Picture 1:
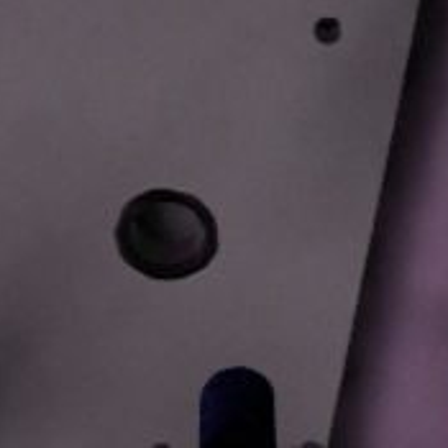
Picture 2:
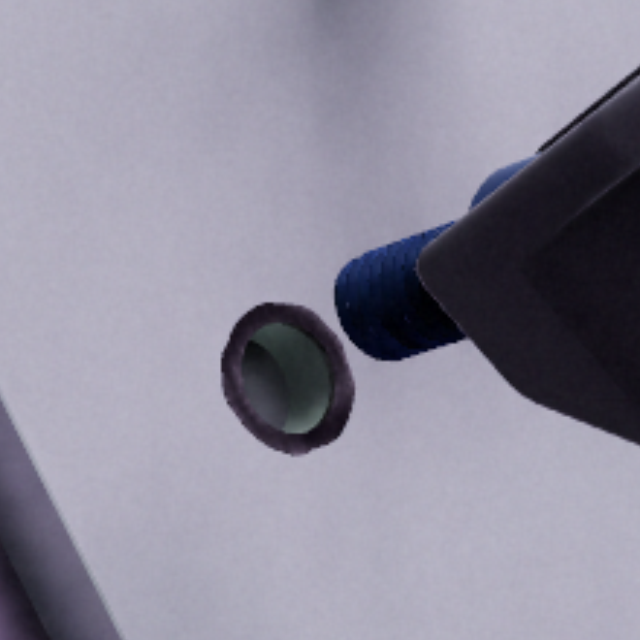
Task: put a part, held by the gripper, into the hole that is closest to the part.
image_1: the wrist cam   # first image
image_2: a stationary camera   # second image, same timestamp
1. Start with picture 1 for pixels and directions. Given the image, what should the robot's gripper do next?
Move the part 8 mm left and 5 mm to the near side. Then guide it straight in.

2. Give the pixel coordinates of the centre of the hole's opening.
[166, 235]

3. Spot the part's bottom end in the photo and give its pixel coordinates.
[237, 396]

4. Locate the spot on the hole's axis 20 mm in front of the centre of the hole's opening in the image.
[161, 328]

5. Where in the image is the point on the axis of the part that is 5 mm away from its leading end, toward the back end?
[237, 425]

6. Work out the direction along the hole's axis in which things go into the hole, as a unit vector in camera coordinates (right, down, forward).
[-0.01, -0.27, 0.96]

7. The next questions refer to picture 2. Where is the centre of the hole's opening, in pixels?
[289, 377]

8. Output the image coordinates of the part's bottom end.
[378, 307]

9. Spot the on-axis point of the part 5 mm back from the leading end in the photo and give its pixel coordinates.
[422, 293]

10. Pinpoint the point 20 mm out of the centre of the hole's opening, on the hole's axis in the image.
[447, 326]

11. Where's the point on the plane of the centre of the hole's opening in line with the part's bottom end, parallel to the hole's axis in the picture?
[183, 373]

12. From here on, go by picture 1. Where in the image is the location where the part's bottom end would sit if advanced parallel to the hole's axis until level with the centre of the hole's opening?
[234, 275]

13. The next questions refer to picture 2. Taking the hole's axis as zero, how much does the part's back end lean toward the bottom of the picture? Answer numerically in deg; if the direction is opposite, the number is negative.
0
